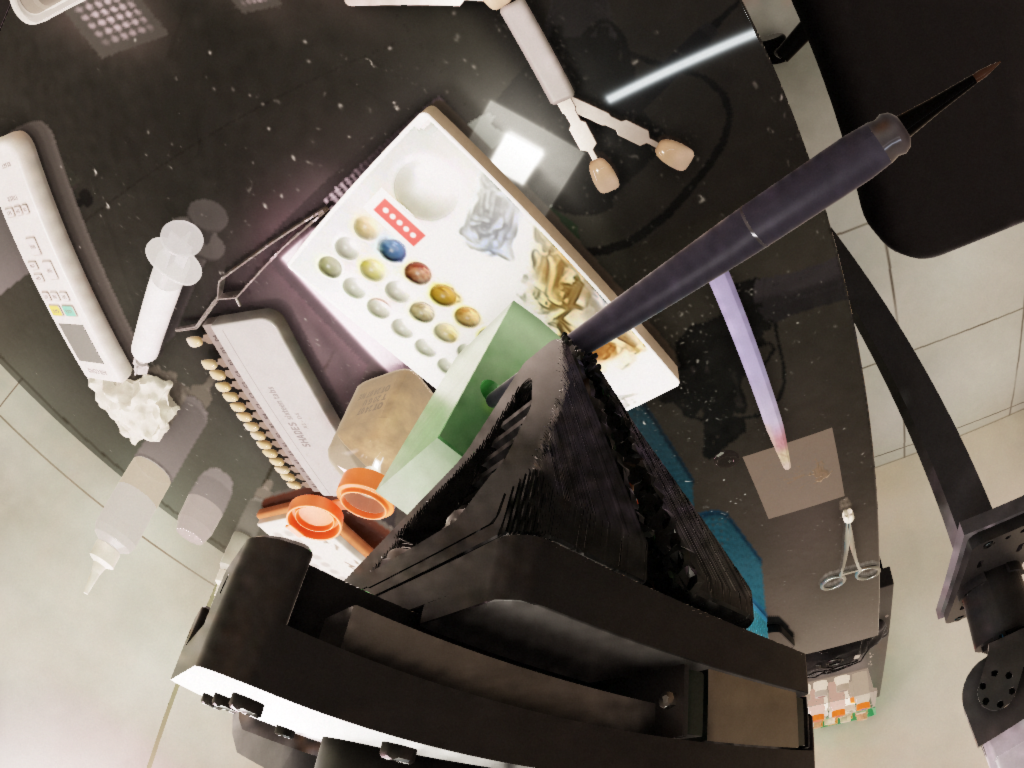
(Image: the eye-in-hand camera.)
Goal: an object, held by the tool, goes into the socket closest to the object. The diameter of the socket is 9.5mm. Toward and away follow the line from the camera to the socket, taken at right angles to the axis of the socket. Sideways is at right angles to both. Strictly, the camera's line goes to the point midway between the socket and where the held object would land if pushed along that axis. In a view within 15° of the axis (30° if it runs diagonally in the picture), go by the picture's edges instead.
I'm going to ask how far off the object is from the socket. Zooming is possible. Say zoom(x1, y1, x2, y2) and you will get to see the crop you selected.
zoom(420, 350, 520, 450)
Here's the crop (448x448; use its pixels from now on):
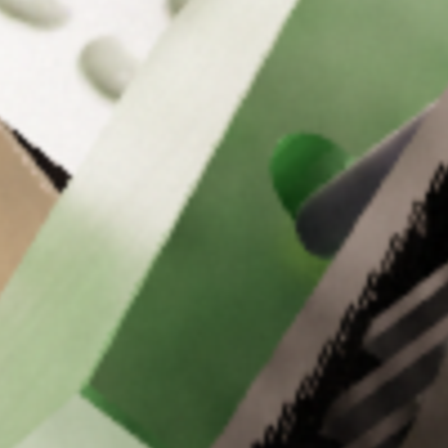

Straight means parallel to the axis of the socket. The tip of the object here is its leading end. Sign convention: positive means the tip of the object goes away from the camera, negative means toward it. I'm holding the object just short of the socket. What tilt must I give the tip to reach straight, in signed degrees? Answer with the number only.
-8

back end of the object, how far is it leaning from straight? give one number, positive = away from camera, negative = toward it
-8°

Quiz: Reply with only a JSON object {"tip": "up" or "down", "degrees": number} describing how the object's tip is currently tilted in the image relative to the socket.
{"tip": "up", "degrees": 4}

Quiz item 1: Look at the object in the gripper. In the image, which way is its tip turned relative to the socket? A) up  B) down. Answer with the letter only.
A

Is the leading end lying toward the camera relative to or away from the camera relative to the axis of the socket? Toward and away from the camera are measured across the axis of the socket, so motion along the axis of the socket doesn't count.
toward

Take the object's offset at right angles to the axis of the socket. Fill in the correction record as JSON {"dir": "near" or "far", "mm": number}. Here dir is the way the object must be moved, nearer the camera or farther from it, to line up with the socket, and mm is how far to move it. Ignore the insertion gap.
{"dir": "far", "mm": 4.8}

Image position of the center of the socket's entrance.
[325, 190]

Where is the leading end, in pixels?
[315, 235]

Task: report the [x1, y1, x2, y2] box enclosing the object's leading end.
[286, 204, 343, 266]

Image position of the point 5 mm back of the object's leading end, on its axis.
[355, 208]

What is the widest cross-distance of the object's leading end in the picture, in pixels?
67 px

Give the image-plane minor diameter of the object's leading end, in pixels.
50 px

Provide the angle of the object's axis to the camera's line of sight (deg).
41°

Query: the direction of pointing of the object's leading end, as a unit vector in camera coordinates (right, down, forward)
[-0.58, 0.39, 0.72]

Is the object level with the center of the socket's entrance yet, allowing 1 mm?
yes

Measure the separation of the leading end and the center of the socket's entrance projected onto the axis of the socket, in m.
0.0006 m

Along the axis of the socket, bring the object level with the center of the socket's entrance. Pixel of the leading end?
[309, 239]

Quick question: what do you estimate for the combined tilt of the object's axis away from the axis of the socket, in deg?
9°
